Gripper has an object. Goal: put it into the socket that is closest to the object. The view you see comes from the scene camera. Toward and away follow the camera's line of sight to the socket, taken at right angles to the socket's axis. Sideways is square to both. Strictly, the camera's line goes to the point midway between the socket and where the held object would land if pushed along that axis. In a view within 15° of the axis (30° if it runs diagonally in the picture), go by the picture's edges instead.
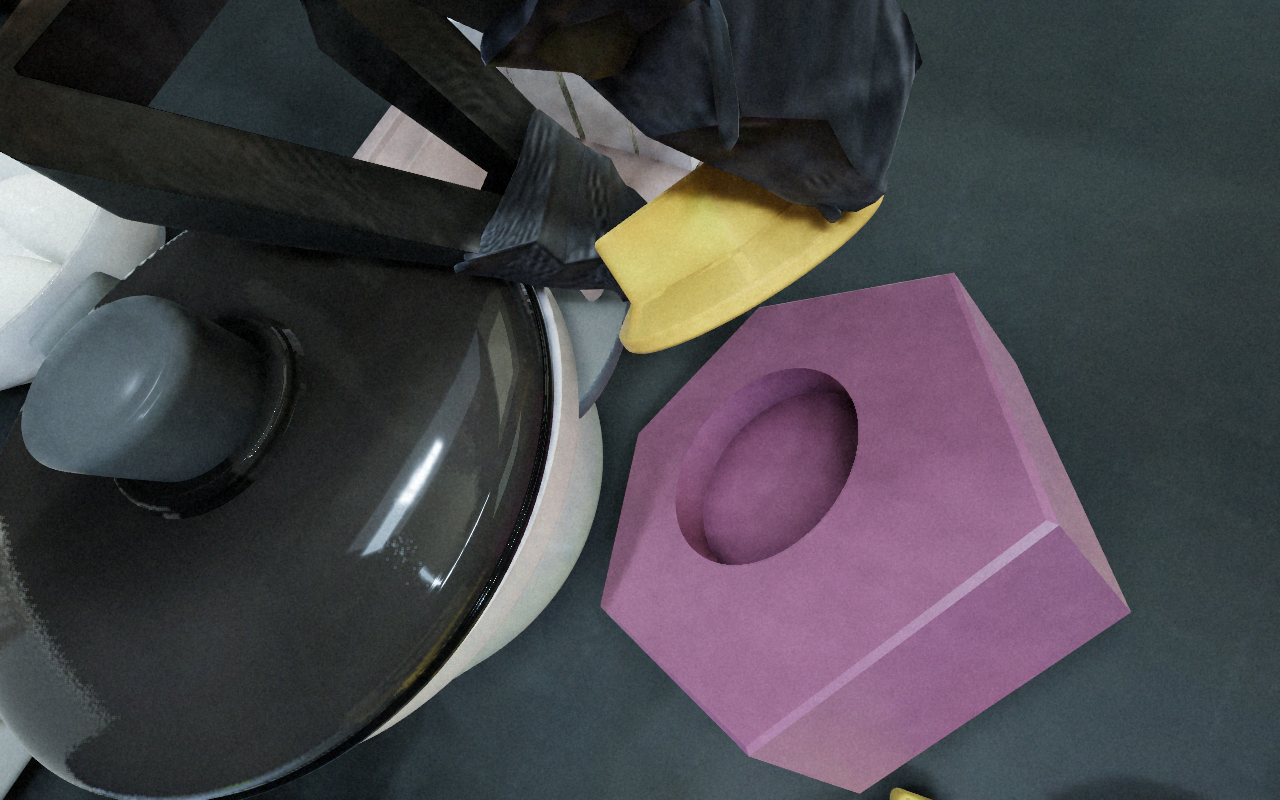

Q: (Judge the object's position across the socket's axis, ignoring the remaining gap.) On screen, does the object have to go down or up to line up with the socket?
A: Down
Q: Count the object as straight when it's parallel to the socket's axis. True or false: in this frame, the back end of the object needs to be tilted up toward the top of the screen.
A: False
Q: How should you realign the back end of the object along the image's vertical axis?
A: Tilt it down
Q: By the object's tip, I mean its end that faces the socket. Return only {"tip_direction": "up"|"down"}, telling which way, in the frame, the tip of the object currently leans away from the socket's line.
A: {"tip_direction": "down"}
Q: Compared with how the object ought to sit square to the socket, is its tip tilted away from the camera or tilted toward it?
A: Toward it
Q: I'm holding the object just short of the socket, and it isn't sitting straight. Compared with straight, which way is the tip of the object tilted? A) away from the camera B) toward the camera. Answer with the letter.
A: B
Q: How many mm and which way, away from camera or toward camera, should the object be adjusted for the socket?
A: 6.5 mm away from the camera.
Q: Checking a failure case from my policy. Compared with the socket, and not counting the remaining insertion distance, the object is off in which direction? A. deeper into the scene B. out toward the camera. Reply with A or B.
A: B
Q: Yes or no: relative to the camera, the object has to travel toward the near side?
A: No
